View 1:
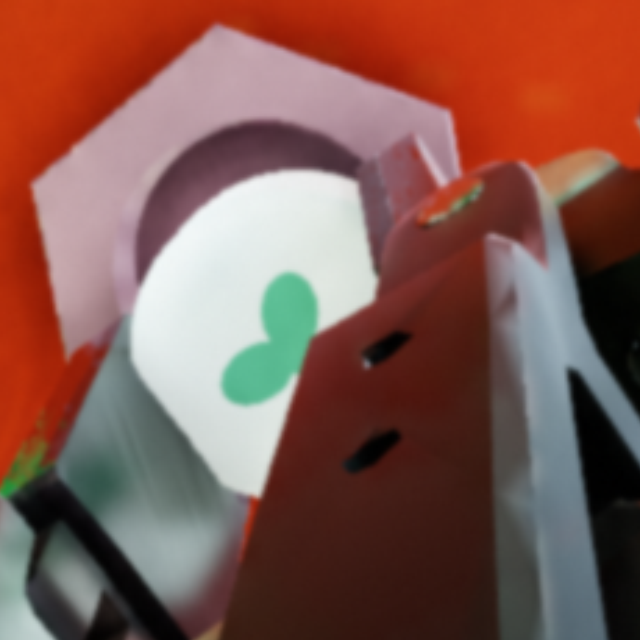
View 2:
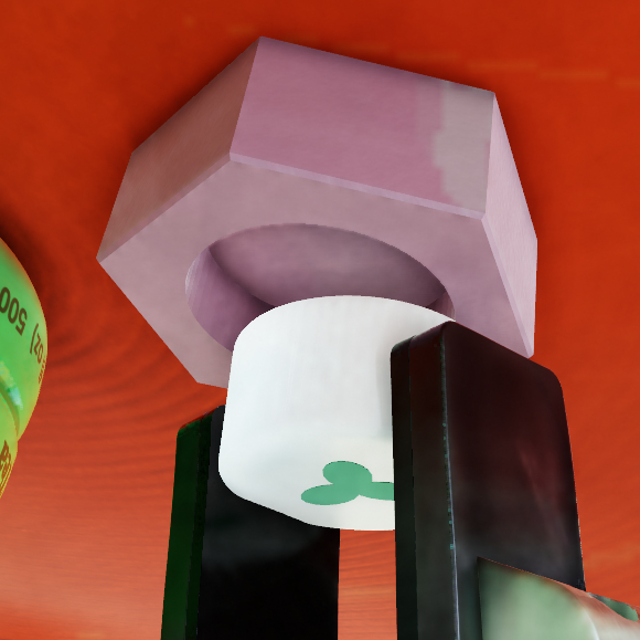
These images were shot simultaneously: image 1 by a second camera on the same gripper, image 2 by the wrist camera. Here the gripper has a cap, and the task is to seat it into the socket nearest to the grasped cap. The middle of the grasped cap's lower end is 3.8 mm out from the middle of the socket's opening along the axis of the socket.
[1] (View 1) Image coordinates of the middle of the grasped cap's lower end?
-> x=302, y=312
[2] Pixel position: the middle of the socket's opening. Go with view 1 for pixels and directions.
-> x=260, y=268
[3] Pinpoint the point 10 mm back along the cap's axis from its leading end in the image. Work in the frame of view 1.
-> x=295, y=335
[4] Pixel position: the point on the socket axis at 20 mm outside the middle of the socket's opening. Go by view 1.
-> x=229, y=292
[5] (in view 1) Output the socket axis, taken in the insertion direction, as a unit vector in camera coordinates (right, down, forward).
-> [0.03, -0.10, 0.99]
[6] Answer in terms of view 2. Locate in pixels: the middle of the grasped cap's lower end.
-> x=363, y=359
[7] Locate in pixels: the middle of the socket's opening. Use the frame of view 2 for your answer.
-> x=320, y=312
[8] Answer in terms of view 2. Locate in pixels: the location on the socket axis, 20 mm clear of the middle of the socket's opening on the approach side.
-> x=293, y=463
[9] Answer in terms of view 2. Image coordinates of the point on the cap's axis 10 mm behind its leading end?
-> x=357, y=436
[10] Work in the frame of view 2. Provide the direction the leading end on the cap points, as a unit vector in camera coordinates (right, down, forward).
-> [0.05, -0.86, 0.50]
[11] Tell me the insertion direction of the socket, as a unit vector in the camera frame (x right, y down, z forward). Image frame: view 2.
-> [0.10, -0.82, 0.57]
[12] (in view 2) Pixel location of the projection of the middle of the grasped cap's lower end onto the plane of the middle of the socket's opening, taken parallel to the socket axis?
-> x=366, y=333
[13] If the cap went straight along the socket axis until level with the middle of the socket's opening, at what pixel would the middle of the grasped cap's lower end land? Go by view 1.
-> x=306, y=307
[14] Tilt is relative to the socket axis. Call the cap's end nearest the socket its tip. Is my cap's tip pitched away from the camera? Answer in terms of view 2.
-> No.
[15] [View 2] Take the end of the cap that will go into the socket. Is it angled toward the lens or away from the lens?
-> Toward the lens
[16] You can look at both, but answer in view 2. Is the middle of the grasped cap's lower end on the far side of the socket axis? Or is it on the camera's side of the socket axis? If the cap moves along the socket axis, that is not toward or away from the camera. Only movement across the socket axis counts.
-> Far side
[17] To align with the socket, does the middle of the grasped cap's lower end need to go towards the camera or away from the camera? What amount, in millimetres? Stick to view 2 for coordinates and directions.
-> 3 mm towards
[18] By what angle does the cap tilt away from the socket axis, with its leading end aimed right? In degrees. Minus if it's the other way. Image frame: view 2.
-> -4
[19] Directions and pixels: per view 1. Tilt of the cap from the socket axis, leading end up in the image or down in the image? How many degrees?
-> 5° up
